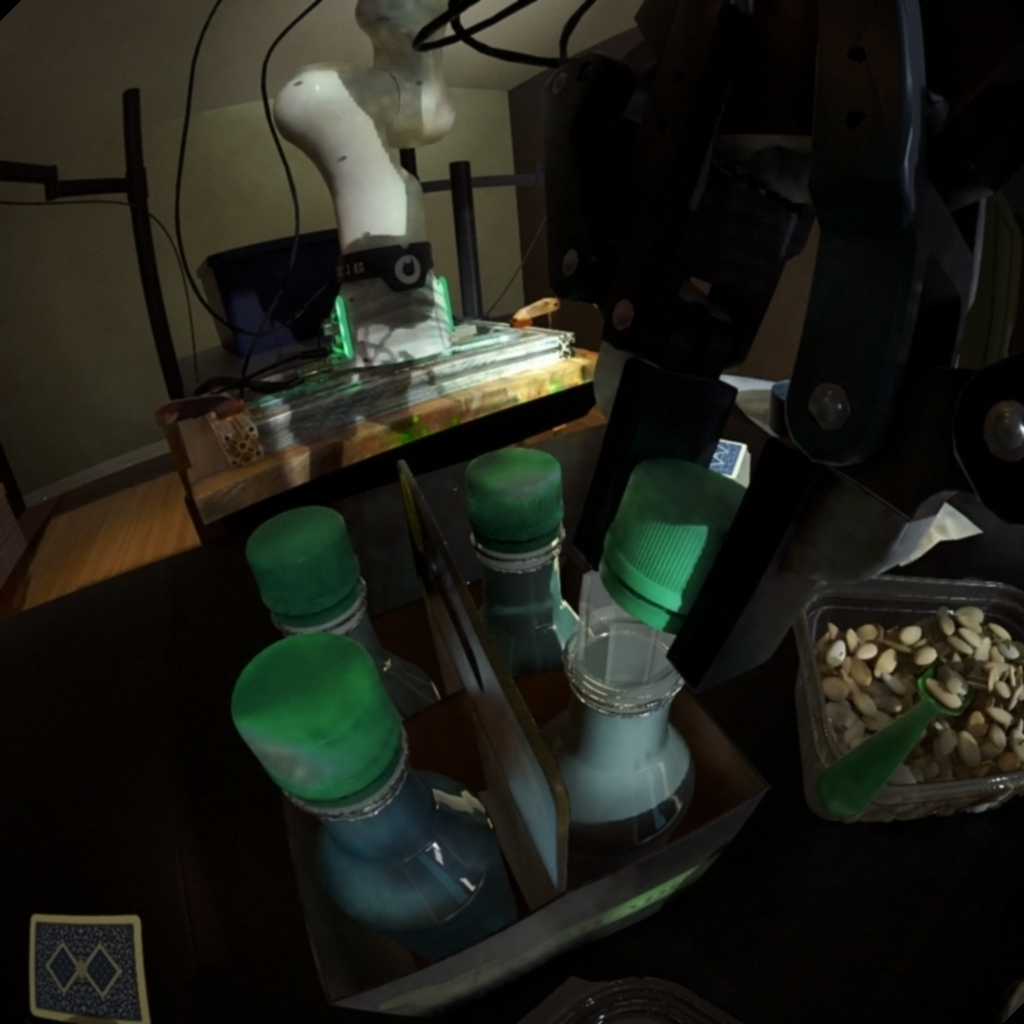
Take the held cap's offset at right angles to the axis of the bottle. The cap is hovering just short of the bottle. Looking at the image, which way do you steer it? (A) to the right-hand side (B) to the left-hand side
B

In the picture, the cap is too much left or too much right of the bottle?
Too much right

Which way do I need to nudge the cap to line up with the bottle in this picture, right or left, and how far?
Left, 5.6 mm

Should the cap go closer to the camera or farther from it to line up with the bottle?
Farther

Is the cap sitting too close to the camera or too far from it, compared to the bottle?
Too close

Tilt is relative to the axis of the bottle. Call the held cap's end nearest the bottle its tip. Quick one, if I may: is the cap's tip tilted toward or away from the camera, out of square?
Toward

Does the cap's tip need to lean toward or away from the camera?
It needs to lean away from the camera.

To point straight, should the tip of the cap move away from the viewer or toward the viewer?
away

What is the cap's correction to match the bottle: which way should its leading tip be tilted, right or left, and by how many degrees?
Right, 14.9 degrees

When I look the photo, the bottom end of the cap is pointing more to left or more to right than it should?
left
